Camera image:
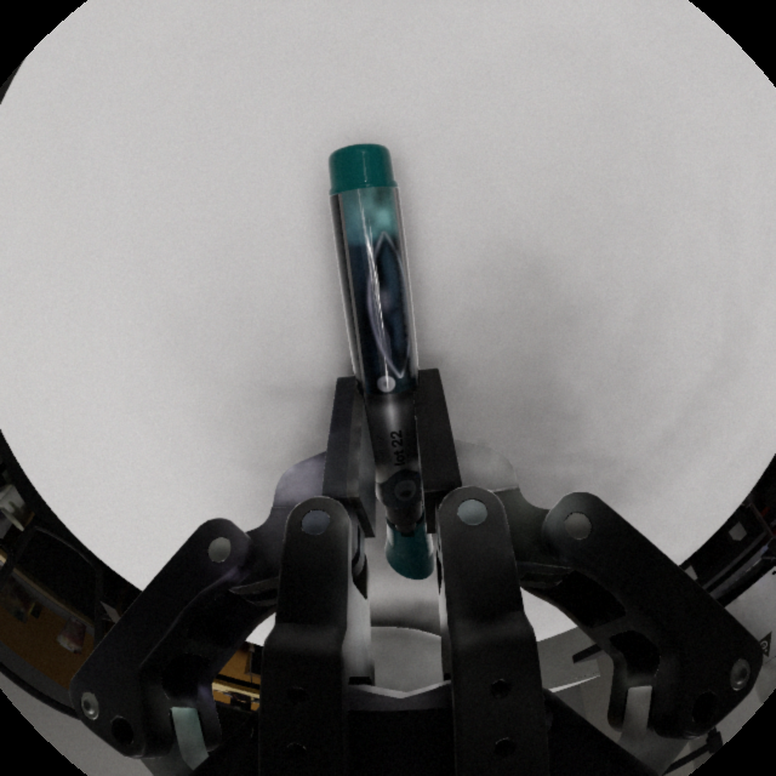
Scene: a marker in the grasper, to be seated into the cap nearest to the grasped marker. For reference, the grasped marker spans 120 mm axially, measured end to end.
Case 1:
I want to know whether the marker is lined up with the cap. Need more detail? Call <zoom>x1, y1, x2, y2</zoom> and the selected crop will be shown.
<zoom>320, 480, 450, 610</zoom>
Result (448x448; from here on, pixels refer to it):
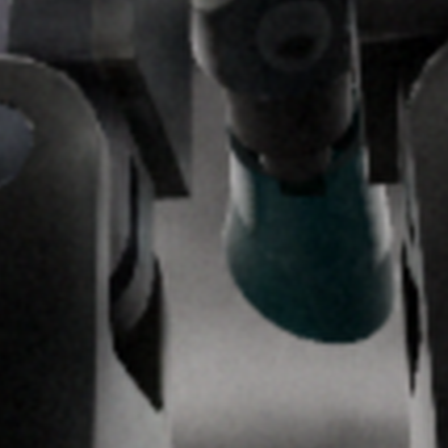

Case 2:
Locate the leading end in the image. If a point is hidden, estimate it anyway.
(307, 188)

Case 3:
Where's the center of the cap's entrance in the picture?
(299, 123)

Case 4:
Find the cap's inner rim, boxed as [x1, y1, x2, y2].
[238, 77, 359, 171]

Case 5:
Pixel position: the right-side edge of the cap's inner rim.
(359, 112)

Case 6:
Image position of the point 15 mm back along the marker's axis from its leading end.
(297, 97)

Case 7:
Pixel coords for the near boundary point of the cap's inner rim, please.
(306, 171)

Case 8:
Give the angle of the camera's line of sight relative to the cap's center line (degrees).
37.6 degrees

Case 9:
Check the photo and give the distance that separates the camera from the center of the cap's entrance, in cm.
13.4 cm

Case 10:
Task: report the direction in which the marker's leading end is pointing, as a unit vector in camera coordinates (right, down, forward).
[0.11, 0.88, 0.46]

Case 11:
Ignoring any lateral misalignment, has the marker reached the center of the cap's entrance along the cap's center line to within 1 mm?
Yes

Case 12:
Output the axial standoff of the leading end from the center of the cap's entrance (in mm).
0.8 mm

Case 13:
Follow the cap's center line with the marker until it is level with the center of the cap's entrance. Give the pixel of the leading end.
(308, 192)

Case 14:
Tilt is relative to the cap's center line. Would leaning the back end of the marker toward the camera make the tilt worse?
No

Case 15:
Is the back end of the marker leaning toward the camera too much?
No

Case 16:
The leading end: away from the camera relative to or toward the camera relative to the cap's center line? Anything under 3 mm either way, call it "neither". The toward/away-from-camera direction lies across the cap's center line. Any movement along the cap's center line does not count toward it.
Toward

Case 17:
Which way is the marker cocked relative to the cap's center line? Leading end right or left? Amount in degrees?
Left, 1.4 degrees

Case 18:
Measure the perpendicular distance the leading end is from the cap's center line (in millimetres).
9.7 mm
